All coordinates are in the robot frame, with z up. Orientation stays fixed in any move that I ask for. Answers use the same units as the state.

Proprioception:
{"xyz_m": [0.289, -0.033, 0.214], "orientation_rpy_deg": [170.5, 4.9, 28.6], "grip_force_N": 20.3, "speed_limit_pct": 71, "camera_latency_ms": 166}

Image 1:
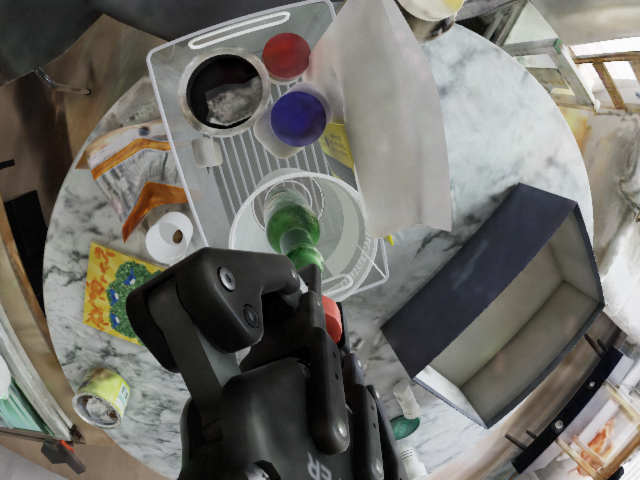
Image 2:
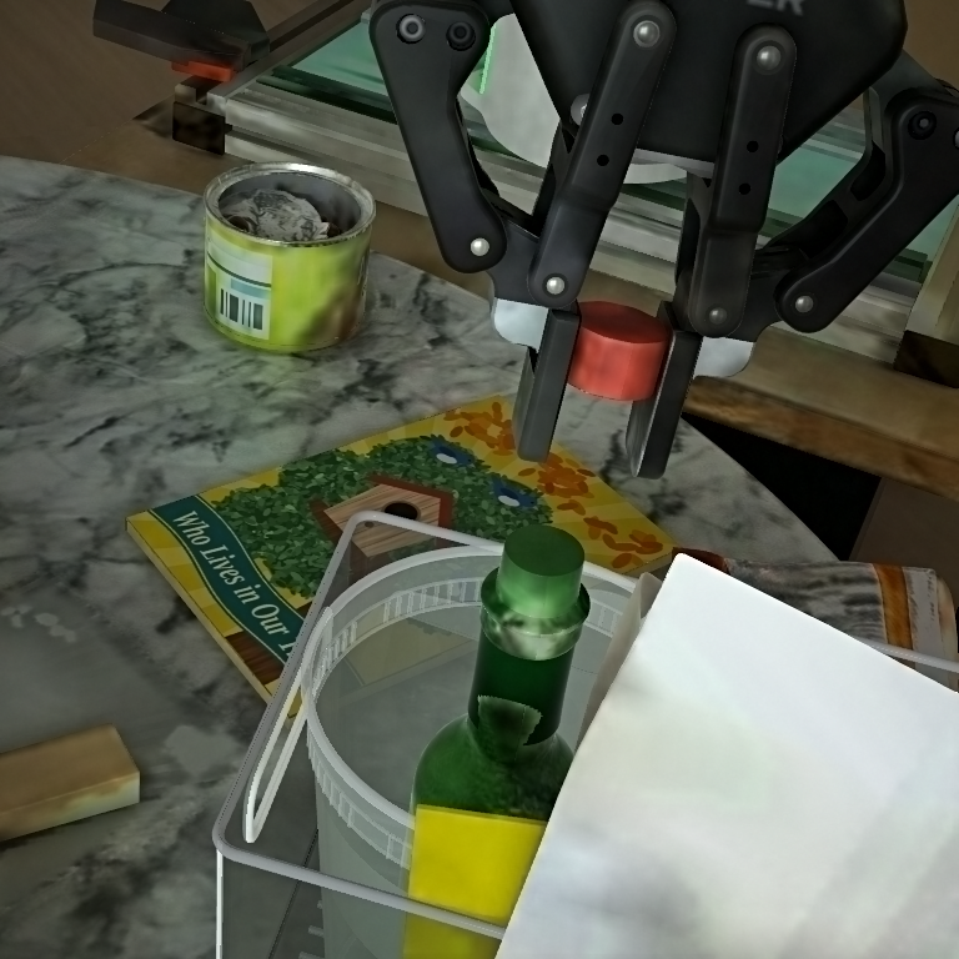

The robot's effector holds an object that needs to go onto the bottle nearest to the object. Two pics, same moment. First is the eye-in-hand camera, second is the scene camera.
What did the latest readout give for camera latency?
166 ms

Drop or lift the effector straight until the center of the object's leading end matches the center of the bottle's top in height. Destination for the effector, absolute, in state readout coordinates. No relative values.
[0.289, -0.033, 0.162]

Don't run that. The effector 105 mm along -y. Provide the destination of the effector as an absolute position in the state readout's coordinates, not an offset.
[0.289, -0.138, 0.214]
